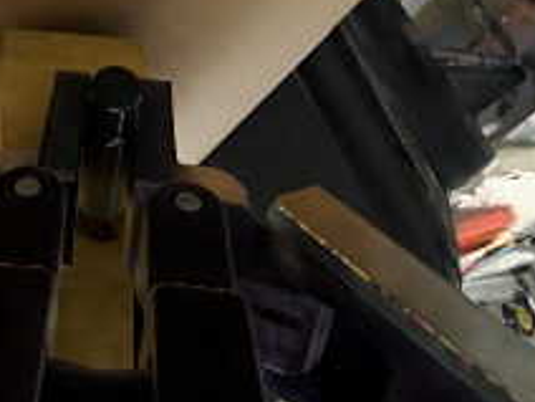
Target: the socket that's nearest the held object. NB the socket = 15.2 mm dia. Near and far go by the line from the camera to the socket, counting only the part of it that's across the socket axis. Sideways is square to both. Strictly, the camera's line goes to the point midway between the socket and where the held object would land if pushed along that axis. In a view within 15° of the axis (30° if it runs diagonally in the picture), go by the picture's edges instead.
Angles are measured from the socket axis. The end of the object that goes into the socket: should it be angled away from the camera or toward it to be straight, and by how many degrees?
Toward the camera, 11°

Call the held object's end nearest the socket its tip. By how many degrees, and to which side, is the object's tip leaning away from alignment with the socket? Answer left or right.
6 degrees, right

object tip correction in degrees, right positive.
-6

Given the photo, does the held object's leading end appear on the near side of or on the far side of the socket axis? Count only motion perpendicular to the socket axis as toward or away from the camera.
Far side

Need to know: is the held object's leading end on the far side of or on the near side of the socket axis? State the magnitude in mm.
Far side, 2.7 mm
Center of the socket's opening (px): (99, 212)
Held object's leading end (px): (102, 196)
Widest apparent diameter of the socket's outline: 64 px
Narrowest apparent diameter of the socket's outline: 55 px
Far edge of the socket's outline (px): (110, 187)
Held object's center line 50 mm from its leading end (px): (114, 97)
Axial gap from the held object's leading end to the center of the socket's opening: 2.6 mm
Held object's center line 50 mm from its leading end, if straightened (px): (155, 67)
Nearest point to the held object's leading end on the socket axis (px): (102, 207)
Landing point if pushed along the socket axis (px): (100, 202)
